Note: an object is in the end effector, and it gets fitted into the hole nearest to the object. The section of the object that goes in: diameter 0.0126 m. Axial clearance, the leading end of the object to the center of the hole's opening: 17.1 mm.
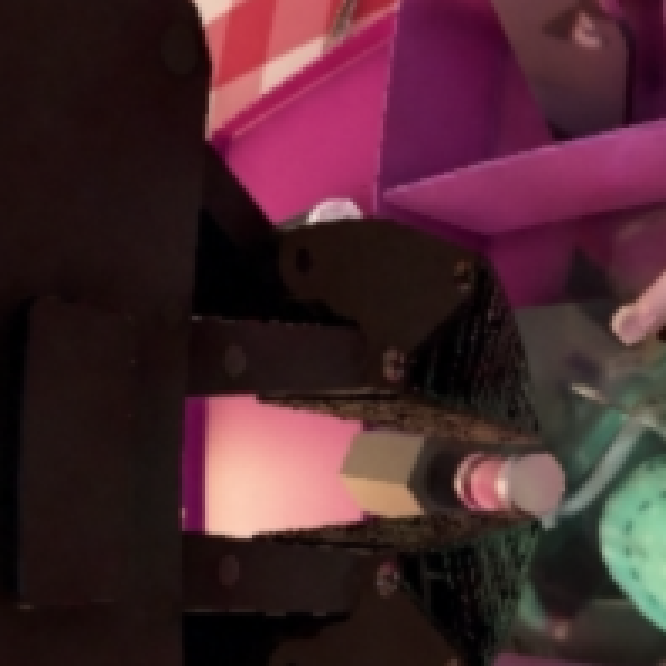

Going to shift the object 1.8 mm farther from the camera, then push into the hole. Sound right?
No. Tilt the object's rear end 16° farther from the camera, pivoting on its leading end. Then make that move, and guide it straight in.
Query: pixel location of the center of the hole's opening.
[450, 478]
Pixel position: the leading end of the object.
[481, 481]
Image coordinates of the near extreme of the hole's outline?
[424, 475]
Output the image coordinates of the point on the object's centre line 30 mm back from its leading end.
[522, 490]
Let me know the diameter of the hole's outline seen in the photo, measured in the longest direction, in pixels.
60 px
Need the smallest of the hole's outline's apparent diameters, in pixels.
50 px
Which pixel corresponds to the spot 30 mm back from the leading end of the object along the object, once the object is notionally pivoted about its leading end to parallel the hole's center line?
[558, 491]
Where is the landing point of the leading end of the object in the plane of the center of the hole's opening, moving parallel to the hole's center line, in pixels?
[444, 476]
